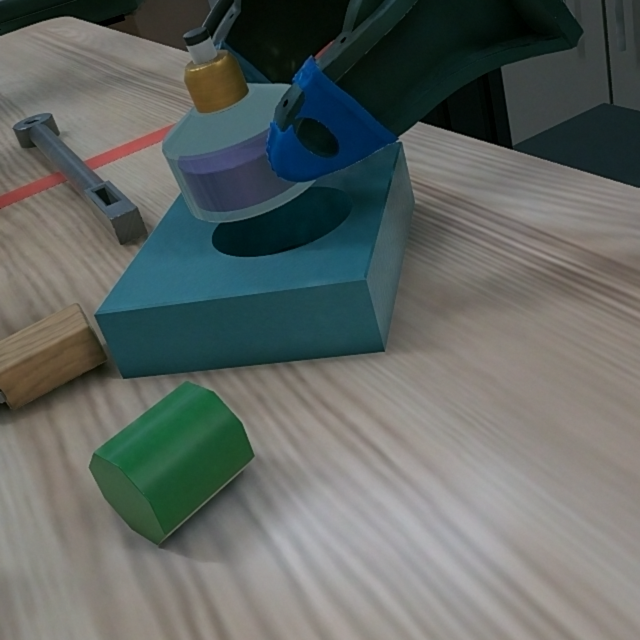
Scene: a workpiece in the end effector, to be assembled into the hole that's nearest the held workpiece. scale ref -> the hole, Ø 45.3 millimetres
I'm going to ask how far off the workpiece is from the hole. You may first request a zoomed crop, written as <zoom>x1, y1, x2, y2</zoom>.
<zoom>70, 10, 450, 390</zoom>
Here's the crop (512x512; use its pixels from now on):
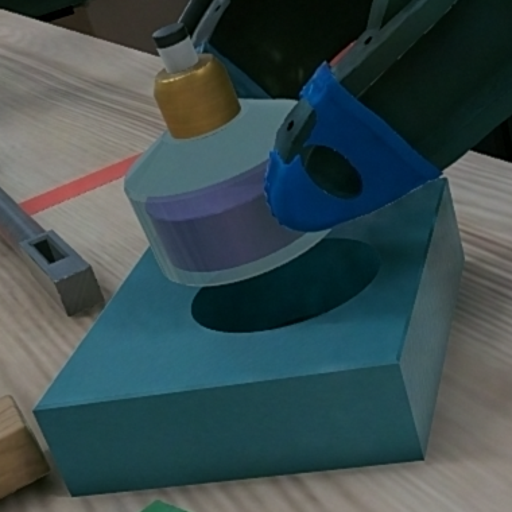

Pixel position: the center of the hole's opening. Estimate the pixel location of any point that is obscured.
(285, 282)

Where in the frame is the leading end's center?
(253, 234)

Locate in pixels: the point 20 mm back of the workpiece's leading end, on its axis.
(219, 153)

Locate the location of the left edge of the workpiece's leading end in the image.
(162, 270)

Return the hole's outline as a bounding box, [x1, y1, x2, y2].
[190, 238, 380, 332]

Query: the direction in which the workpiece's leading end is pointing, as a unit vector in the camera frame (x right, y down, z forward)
[0.32, 0.78, 0.54]

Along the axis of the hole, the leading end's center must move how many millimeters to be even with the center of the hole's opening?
13.8 mm

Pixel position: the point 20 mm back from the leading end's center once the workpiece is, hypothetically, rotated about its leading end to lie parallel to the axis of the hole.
(226, 150)

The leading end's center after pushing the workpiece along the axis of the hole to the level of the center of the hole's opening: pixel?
(270, 288)

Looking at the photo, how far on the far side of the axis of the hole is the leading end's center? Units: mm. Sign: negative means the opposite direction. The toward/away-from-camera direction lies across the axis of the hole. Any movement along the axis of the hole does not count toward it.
-0.8

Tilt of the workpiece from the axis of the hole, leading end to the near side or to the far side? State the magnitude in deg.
2° to the far side

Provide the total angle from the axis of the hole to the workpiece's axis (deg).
5
